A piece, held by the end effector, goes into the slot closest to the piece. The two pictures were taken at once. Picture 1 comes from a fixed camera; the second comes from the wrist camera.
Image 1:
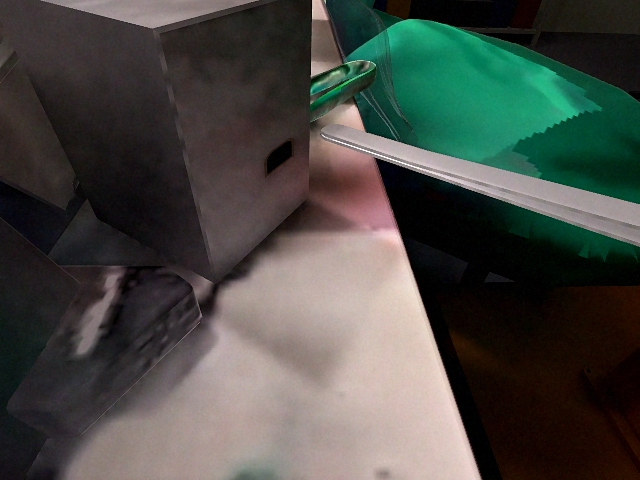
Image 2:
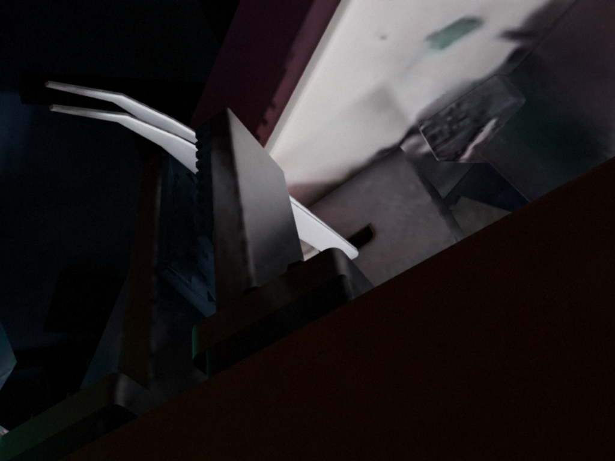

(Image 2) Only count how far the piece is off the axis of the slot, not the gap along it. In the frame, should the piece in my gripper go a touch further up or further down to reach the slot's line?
up
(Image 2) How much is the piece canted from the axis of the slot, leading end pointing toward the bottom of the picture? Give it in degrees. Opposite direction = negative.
-1
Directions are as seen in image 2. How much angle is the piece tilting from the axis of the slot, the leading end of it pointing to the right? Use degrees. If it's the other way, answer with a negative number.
-1
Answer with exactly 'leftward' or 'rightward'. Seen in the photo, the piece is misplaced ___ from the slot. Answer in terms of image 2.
rightward
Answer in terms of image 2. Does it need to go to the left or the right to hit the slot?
left
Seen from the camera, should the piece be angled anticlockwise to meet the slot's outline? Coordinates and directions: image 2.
Yes
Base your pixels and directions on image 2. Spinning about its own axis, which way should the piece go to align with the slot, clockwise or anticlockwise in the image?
It should go anticlockwise.
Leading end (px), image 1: (326, 129)
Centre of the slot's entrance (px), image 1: (279, 156)
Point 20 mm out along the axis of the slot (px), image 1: (342, 178)
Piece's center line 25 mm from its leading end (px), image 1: (420, 156)
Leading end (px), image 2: (350, 257)
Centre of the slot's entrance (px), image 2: (358, 240)
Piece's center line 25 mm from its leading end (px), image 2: (320, 238)
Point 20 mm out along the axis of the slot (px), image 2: (336, 223)
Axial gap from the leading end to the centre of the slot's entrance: 12.8 mm
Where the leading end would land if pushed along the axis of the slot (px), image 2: (364, 266)
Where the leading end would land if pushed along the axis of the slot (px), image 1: (284, 116)
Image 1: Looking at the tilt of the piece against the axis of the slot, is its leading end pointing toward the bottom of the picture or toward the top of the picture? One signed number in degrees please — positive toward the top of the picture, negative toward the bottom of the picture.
-1
